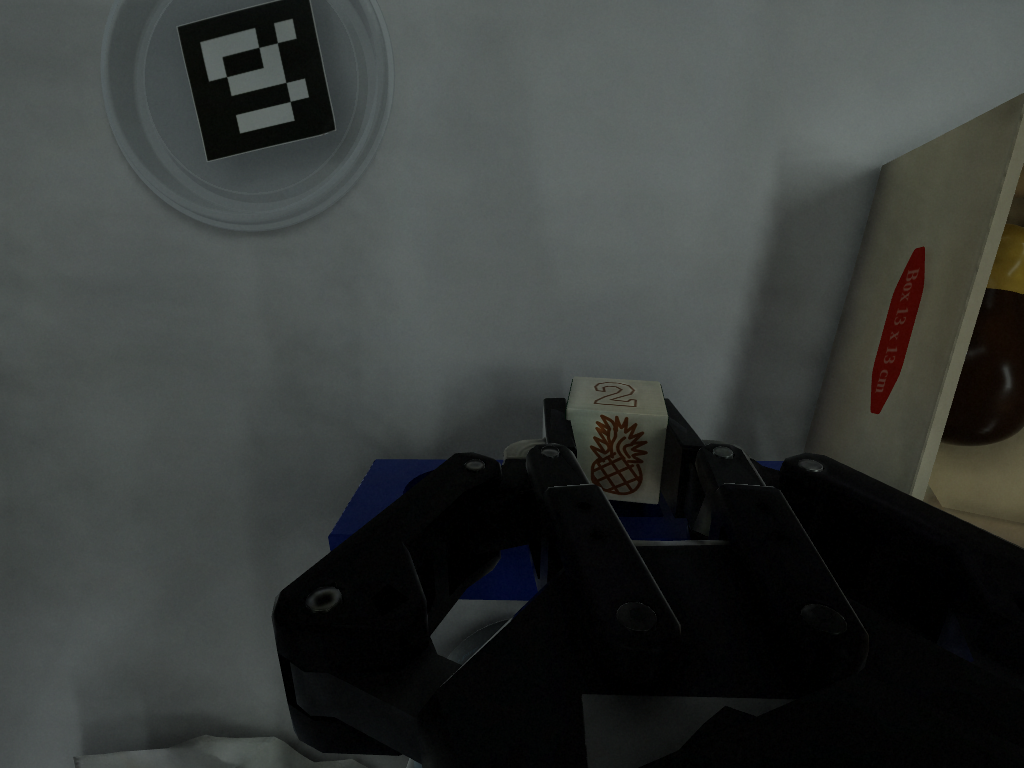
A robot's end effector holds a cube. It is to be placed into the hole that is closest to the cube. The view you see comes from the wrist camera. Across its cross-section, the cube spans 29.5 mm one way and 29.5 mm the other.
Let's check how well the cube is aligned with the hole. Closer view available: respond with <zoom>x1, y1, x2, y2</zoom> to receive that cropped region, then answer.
<zoom>500, 370, 720, 590</zoom>
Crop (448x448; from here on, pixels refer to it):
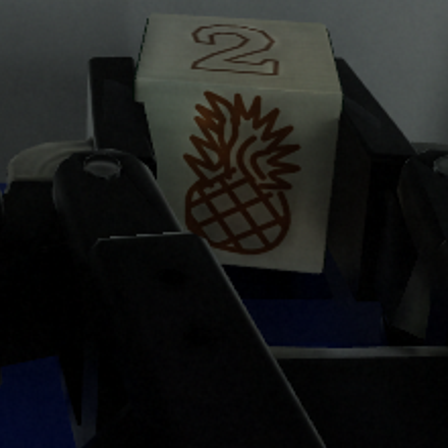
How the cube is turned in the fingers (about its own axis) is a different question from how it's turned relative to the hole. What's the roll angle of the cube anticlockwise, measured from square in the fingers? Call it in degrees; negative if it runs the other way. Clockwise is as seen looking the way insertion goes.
-10.1
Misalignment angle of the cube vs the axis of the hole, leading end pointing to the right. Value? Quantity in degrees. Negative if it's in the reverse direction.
-1.1
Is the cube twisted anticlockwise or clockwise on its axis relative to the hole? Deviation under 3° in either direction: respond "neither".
Clockwise
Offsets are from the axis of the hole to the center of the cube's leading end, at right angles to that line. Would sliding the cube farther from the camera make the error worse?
No
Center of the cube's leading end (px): (224, 216)
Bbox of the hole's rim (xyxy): [127, 199, 334, 299]
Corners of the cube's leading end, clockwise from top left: (141, 166), (310, 181), (324, 276), (125, 256)
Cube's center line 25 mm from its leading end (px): (234, 75)
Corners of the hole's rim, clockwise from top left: (127, 199), (295, 200), (334, 299), (136, 297)
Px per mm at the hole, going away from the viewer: 3.2
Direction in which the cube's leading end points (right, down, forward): [0.00, 0.94, 0.35]
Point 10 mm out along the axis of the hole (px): (224, 193)
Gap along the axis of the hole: 7 mm
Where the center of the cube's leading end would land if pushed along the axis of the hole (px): (222, 253)
